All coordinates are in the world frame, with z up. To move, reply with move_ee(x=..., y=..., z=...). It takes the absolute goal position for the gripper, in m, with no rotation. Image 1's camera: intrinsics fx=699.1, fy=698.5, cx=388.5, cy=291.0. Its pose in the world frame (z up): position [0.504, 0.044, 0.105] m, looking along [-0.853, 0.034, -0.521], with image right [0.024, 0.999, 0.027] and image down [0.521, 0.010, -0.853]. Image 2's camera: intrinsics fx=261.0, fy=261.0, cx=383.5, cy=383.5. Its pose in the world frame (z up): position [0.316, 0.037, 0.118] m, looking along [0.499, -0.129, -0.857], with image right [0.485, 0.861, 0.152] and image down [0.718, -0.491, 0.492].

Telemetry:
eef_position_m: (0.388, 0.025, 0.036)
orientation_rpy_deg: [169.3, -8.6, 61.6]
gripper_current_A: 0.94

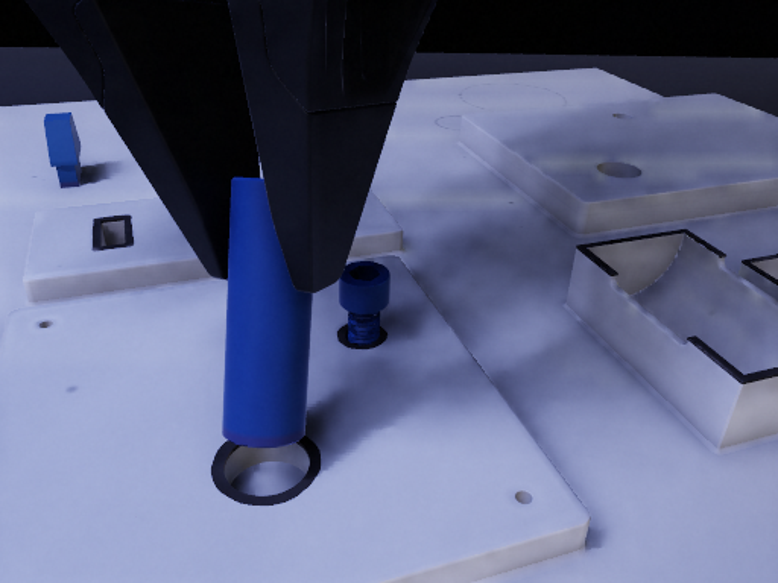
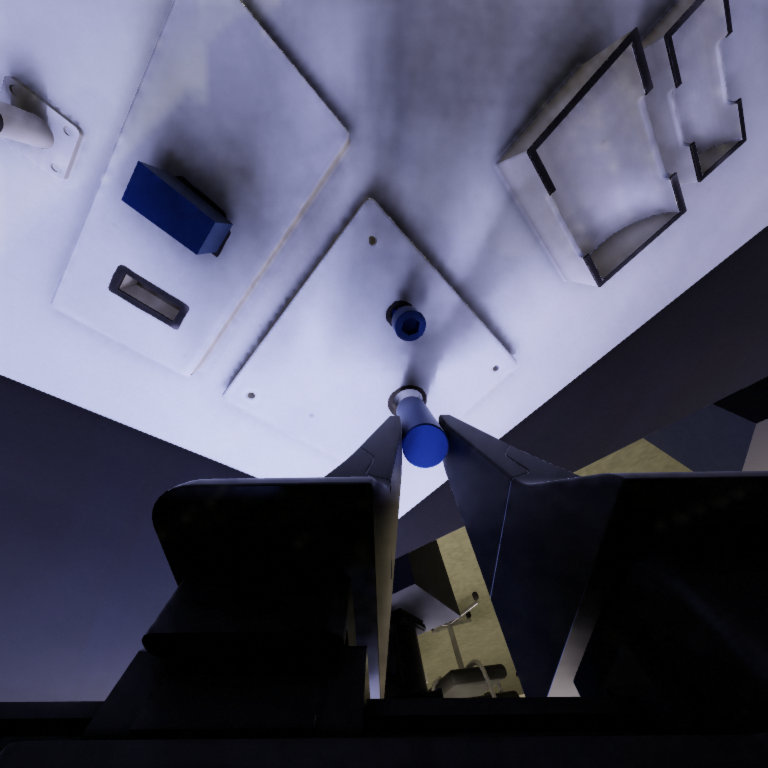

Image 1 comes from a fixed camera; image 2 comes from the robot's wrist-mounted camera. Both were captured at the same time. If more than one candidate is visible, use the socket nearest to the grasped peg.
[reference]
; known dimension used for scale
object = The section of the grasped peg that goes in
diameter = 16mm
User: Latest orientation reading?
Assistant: [169.3, -8.6, 61.6]
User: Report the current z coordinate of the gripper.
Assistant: 0.036 m
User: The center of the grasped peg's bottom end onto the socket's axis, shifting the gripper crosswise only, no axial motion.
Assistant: move_ee(x=0.388, y=0.025, z=0.036)
